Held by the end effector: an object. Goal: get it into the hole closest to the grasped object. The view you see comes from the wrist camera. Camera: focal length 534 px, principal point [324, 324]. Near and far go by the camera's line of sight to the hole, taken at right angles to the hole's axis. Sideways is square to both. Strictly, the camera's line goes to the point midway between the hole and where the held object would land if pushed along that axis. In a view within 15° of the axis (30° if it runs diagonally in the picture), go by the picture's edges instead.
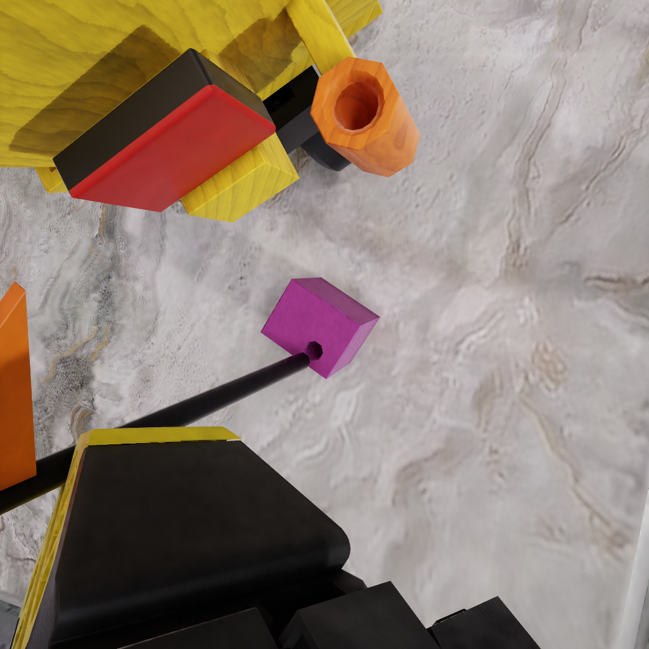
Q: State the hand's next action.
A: Tilt the object's rear end 8° towards the camera, pivoting on its leading end. Move the object 0.0020 m up in the image and 0.0057 m towards the camera. Then push it straight in.
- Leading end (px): [303, 360]
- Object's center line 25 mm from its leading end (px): [278, 371]
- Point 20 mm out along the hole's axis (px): [299, 357]
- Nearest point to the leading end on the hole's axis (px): [312, 351]
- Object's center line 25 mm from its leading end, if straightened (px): [285, 369]
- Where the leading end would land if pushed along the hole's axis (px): [305, 359]
